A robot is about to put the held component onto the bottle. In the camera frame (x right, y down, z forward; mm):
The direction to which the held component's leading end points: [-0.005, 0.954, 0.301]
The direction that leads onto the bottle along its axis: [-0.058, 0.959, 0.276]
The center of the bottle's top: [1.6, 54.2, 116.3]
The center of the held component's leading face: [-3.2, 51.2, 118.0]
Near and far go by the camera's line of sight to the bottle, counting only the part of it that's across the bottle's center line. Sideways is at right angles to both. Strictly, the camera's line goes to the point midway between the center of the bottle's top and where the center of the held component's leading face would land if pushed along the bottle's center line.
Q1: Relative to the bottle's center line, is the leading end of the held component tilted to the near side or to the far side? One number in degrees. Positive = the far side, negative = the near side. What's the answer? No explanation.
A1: 2
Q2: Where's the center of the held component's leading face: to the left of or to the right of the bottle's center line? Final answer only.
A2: Left
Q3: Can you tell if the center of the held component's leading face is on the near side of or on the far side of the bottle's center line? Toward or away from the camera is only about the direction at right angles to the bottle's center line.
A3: Far side
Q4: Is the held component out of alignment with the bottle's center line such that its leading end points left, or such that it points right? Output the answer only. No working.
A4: Right
